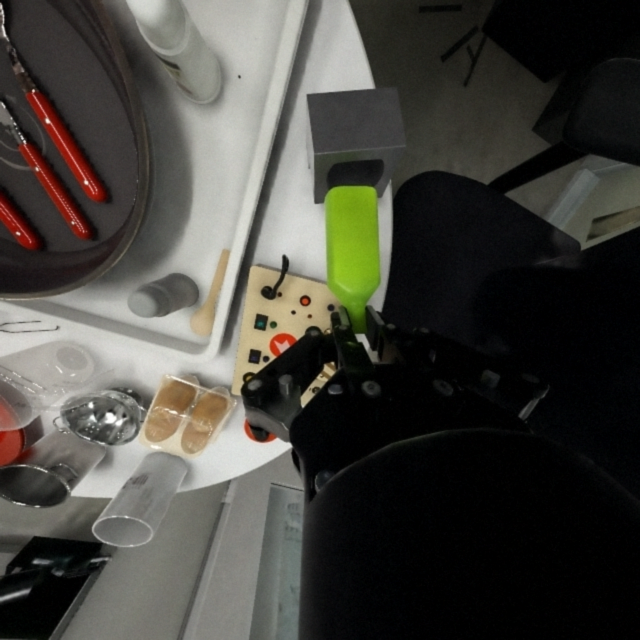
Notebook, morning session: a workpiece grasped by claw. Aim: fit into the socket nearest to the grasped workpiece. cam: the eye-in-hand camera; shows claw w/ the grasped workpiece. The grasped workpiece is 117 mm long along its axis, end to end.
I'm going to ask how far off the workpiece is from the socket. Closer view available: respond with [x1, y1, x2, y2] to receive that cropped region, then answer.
[210, 80, 500, 370]
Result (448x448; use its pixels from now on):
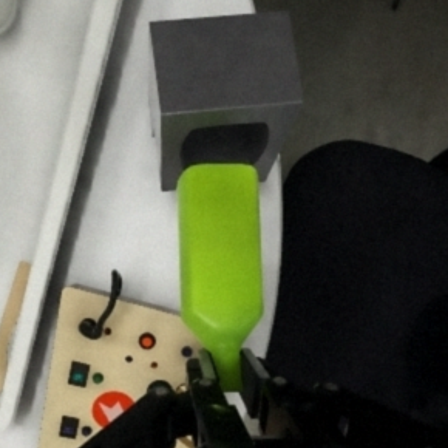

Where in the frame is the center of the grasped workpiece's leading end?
[216, 183]

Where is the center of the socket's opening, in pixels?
[223, 150]

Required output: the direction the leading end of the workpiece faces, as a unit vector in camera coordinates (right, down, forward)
[-0.02, -1.00, 0.08]

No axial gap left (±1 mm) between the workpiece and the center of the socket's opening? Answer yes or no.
No

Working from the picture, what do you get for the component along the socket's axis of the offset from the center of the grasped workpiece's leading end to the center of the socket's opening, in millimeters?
16.3

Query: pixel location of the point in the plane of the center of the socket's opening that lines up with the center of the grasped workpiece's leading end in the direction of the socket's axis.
[212, 156]

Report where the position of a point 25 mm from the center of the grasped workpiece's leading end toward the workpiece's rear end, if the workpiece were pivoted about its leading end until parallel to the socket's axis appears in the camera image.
[222, 225]

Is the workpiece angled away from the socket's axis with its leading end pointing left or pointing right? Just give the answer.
Right

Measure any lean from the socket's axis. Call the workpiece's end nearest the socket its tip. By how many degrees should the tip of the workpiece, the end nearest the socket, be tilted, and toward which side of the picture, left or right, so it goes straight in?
5° to the left

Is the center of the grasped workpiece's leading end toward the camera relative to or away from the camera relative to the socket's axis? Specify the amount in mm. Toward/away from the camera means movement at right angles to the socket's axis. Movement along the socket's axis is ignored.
1.7 mm away
